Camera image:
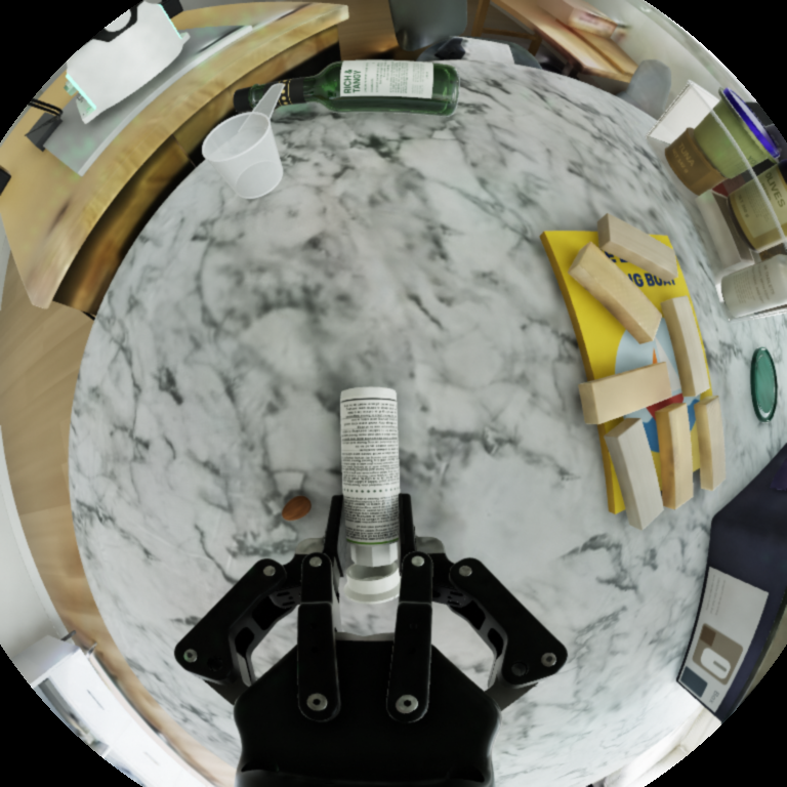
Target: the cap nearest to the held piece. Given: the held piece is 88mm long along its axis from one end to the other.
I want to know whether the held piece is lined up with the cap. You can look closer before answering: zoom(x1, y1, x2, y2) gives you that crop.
zoom(280, 380, 560, 660)
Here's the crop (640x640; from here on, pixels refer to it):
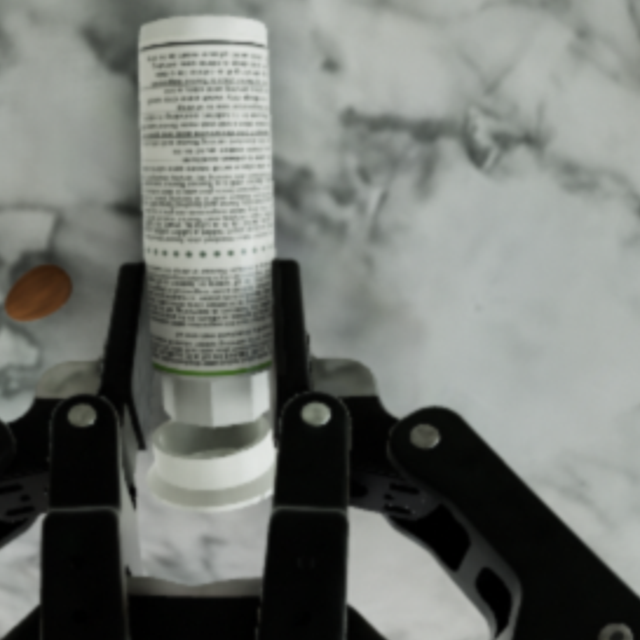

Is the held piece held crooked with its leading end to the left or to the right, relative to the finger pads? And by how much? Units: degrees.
1° right

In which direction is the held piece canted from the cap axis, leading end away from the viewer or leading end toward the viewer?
toward

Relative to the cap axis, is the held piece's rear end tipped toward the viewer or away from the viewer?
away

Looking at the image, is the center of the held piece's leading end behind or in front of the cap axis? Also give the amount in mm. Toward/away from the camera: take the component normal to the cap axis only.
9 mm in front

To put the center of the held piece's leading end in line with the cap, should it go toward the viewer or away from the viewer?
away

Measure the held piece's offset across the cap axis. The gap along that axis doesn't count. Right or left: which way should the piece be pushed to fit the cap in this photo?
It should be pushed to the left.

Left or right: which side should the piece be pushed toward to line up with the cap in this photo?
left
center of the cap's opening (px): (211, 432)
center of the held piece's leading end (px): (216, 409)
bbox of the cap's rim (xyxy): [159, 410, 262, 456]
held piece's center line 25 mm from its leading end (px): (211, 305)
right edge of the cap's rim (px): (262, 425)
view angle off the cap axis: 64°
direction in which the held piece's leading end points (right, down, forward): [0.03, 0.99, -0.16]
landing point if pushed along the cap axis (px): (221, 446)
